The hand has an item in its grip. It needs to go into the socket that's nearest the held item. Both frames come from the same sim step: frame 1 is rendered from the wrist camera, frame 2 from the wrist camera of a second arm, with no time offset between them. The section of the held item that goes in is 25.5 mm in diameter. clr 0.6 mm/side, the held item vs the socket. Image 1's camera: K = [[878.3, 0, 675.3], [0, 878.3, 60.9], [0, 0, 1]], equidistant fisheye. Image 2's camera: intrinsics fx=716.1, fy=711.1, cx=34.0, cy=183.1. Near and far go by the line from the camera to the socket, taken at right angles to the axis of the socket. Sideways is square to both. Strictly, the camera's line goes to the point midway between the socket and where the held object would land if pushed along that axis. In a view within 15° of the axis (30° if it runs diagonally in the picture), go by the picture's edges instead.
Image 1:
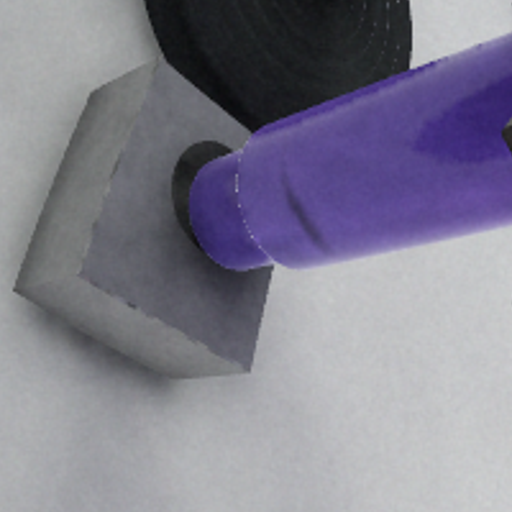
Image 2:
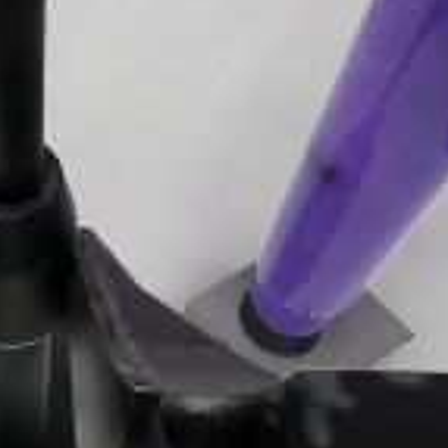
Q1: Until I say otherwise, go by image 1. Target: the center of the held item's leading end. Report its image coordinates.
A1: [229, 214]

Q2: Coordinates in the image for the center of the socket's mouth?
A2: [217, 198]

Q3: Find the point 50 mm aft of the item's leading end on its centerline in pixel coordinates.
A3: [396, 165]

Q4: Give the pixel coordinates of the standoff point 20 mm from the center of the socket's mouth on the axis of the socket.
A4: [274, 181]

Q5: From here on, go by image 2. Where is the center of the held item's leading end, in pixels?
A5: [289, 302]

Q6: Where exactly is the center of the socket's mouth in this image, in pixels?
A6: [279, 318]

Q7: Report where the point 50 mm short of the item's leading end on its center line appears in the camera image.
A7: [341, 216]

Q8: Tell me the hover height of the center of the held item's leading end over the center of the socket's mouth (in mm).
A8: 4.3 mm

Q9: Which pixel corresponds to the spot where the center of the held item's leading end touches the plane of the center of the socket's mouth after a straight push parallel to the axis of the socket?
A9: [285, 308]

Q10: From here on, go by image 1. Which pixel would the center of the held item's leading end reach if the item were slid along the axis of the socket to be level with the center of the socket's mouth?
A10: [218, 218]

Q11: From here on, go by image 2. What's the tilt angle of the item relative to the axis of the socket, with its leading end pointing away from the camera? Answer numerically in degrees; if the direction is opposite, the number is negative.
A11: 0

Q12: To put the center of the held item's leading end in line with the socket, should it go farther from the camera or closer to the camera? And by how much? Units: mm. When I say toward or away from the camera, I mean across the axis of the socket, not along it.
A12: closer, 4.5 mm

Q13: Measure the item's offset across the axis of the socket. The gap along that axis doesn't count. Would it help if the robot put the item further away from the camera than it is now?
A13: No
